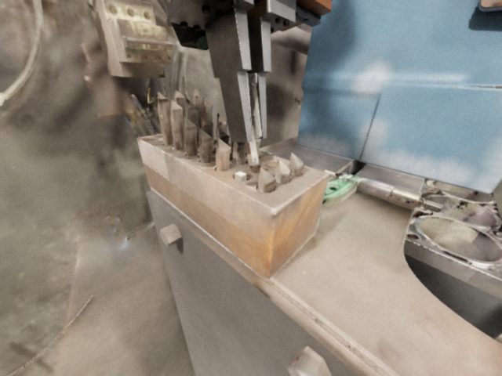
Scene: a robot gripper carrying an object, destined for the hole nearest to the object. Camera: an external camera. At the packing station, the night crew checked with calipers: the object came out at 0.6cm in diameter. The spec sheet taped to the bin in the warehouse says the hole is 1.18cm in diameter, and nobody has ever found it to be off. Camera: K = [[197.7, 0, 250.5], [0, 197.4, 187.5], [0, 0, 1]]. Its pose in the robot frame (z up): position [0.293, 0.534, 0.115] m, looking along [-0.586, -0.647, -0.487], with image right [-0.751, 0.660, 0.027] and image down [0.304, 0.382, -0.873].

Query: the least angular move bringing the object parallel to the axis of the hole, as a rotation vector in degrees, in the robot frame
[-17, -1, 0]
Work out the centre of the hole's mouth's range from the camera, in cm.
14.4 cm
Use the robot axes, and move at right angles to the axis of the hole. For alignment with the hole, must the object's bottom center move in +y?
Yes
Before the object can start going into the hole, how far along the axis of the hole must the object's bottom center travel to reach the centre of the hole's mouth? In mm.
4 mm
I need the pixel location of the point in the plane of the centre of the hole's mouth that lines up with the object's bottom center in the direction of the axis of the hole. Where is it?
[254, 169]
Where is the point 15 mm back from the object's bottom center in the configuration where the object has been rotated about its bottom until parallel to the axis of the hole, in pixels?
[255, 144]
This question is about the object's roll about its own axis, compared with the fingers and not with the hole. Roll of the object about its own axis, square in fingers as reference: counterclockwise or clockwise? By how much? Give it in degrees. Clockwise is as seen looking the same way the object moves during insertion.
Can't tell exactly from this view: somewhere between 44.0 degrees clockwise and 12.0 degrees counterclockwise. A closer look or another angle would help.
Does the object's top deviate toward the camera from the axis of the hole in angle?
No
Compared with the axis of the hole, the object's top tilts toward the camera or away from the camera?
Away
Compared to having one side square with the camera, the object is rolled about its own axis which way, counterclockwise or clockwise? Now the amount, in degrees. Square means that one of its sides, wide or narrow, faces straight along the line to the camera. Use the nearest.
Hard to tell from this view: probably between 5.0 degrees counterclockwise and 61.0 degrees counterclockwise. A closer look or another angle would help.
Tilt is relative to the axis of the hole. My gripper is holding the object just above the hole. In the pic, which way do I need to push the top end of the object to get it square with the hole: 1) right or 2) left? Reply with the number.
1
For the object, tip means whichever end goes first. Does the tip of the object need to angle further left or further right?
Further left
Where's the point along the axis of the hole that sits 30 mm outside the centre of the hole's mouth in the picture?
[260, 127]
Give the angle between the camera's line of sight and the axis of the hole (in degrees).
66.2 degrees
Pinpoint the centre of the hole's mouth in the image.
[258, 169]
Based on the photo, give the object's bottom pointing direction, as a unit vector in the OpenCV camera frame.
[0.18, 0.94, 0.28]
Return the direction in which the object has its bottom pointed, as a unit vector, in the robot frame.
[-0.01, 0.30, -0.96]
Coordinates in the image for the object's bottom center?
[254, 164]
